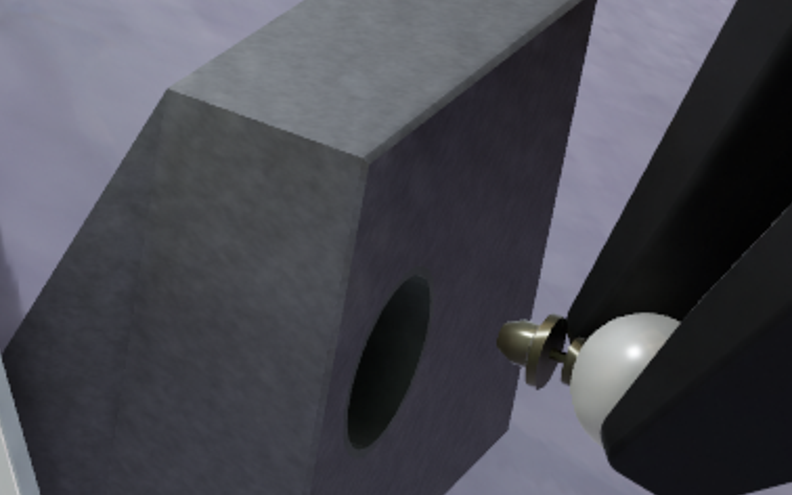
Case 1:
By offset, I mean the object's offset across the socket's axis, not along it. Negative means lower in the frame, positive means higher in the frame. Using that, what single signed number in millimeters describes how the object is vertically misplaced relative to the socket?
+5.8 mm

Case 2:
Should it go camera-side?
No.
